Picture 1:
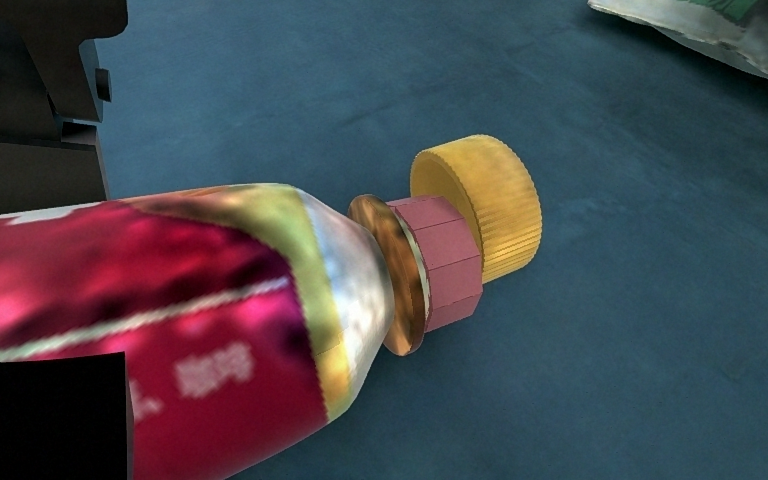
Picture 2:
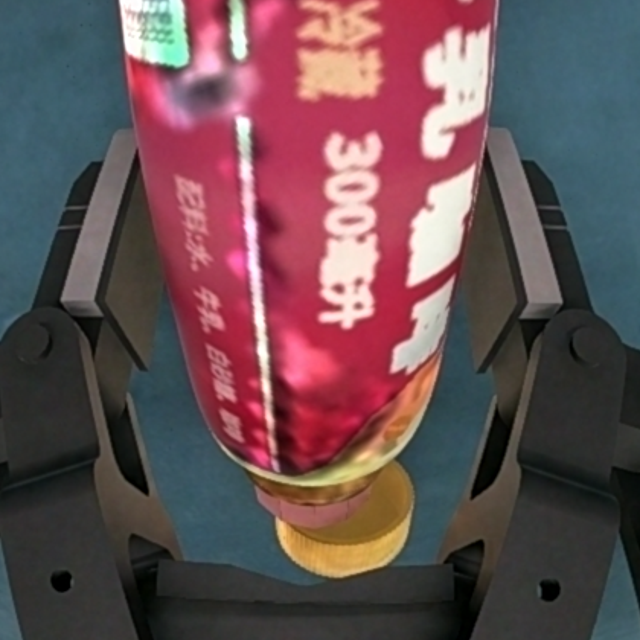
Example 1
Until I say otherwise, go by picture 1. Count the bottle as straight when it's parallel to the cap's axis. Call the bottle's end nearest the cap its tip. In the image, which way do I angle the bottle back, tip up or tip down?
Tip up

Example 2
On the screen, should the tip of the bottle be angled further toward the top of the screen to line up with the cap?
Yes

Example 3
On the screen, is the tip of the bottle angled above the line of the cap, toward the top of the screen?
No

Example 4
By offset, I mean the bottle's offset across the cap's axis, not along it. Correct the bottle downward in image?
No

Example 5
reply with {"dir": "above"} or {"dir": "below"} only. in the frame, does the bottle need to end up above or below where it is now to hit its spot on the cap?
{"dir": "above"}

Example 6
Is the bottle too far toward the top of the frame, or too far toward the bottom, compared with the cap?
Too far toward the bottom

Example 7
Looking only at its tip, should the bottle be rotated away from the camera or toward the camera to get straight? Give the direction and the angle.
Toward the camera, 10°

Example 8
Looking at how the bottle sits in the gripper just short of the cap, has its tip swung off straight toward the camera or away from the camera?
Its tip has swung 10° away from the camera.

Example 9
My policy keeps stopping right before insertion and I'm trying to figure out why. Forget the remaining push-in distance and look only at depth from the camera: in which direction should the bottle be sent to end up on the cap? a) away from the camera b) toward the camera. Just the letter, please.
a

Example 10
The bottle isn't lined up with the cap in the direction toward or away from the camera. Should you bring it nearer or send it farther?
Farther

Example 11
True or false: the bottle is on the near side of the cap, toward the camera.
True
